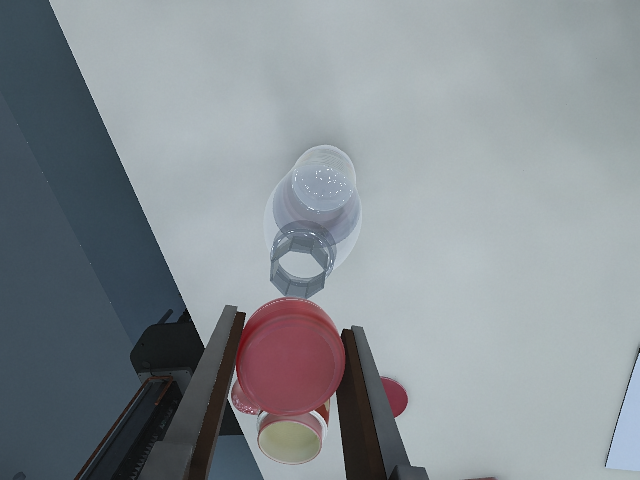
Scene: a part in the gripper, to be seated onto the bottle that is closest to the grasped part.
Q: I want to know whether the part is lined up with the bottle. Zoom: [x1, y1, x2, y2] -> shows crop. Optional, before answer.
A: [160, 150, 410, 400]
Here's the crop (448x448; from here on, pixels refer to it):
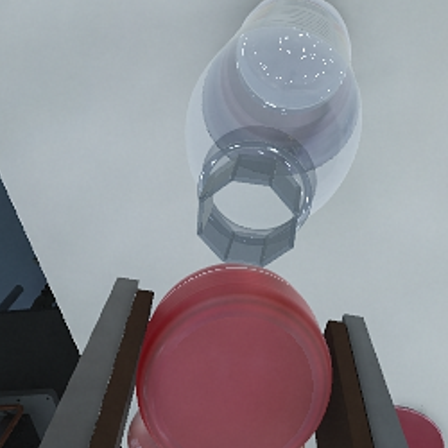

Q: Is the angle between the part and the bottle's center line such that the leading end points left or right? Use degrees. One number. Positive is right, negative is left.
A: -7

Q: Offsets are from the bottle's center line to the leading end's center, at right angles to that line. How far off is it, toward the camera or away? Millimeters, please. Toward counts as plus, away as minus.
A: -2.0 mm

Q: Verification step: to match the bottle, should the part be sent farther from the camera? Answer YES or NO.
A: NO

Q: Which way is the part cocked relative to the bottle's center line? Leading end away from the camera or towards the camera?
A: away

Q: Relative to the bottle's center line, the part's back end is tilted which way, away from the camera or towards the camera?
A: towards

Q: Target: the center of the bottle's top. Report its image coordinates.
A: [246, 223]

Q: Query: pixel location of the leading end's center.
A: [232, 345]

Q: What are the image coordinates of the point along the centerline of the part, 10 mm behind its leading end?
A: [234, 368]

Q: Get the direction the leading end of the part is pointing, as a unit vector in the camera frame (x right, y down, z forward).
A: [-0.14, -0.08, 0.99]

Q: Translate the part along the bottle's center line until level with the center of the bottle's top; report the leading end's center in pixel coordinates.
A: [258, 233]
